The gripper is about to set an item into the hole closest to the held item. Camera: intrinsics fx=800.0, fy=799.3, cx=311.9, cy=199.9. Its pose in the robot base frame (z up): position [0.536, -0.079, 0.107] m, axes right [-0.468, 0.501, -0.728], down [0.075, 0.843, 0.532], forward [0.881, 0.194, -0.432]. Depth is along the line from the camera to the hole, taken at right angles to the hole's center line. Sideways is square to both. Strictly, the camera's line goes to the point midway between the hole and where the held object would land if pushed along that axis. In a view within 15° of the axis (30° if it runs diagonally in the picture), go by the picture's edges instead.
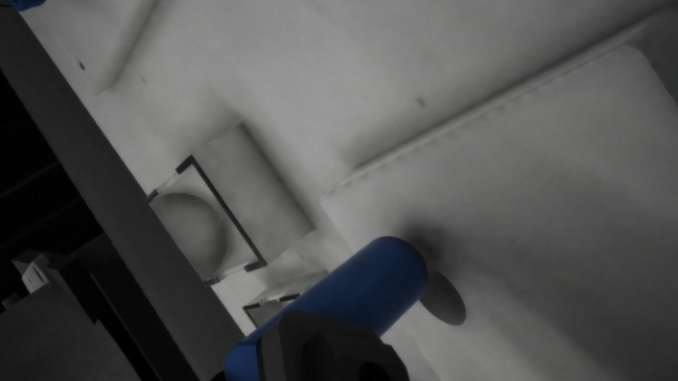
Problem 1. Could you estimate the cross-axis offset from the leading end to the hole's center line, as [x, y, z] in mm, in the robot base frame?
[2.3, 11.7, 0.0]
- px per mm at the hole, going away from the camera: 2.1
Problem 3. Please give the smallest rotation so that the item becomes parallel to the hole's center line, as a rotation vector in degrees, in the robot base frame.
[-9, 26, 0]
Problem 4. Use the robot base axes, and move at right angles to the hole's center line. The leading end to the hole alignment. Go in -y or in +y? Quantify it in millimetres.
+y, 12 mm
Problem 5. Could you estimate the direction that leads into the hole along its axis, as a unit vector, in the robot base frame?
[0.00, 0.00, -1.00]
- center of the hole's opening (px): x=436, y=294
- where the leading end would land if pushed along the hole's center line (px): x=417, y=251
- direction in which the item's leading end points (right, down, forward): [0.52, -0.31, 0.80]
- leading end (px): x=395, y=269
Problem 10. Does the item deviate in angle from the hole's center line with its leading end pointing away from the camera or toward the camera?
away
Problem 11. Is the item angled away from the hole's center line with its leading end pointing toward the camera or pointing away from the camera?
away
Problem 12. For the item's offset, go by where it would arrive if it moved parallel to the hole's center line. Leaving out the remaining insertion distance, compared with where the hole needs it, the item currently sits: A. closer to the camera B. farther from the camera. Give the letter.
A
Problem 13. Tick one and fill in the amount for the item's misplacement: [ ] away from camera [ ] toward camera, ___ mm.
Toward camera, 7 mm
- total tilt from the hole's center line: 27°
